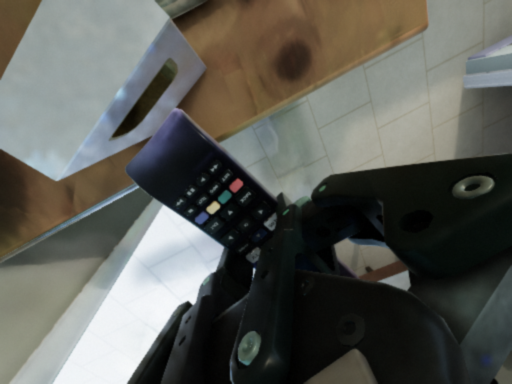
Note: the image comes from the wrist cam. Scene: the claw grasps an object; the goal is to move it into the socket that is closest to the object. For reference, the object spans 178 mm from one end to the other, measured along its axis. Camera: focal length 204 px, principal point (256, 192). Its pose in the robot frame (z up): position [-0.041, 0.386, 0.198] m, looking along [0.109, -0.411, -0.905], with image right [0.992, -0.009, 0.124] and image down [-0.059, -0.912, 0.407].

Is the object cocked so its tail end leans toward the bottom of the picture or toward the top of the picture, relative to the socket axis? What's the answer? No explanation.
Down

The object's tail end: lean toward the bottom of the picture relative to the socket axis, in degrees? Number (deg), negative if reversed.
1.9

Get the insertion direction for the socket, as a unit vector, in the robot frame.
[-0.70, 0.71, 0.00]
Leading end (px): (151, 136)

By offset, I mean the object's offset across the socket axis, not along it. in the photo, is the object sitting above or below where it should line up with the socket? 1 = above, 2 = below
2

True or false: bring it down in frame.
False
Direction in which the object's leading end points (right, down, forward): [-0.68, -0.63, -0.38]
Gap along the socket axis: 11.4 mm

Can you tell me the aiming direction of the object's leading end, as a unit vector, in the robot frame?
[-0.68, 0.73, 0.00]
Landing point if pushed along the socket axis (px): (130, 120)
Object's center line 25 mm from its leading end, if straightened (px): (191, 167)
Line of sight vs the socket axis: 77.0°
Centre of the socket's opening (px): (147, 102)

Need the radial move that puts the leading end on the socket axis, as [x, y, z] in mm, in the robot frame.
[8.2, 8.2, -4.8]
